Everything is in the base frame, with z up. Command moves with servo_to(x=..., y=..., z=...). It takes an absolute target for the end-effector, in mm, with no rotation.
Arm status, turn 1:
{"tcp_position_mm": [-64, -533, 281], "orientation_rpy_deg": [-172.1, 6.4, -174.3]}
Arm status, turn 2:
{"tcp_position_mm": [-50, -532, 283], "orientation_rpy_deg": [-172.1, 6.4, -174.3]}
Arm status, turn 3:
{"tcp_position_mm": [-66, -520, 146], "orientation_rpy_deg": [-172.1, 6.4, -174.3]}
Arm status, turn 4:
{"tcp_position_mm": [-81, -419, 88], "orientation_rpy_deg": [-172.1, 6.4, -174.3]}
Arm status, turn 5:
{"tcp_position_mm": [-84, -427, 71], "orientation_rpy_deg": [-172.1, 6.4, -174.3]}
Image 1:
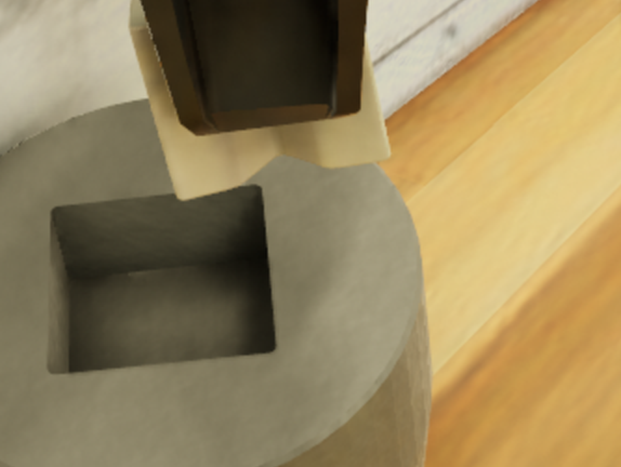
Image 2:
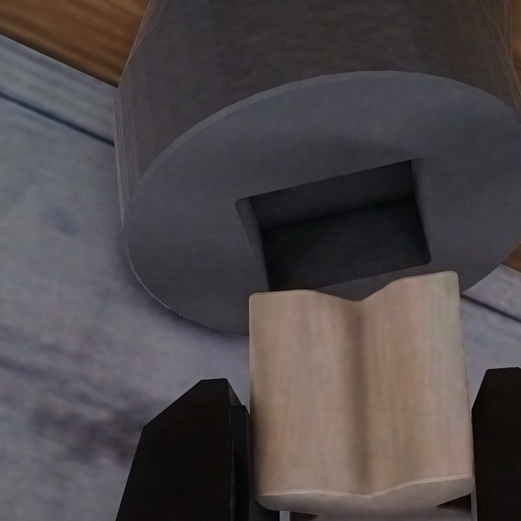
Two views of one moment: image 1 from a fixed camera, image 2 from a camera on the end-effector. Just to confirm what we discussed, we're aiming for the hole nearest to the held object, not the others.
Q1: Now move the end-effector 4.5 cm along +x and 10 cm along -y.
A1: servo_to(x=-39, y=-527, z=71)
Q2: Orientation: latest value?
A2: [-172.1, 6.4, -174.3]
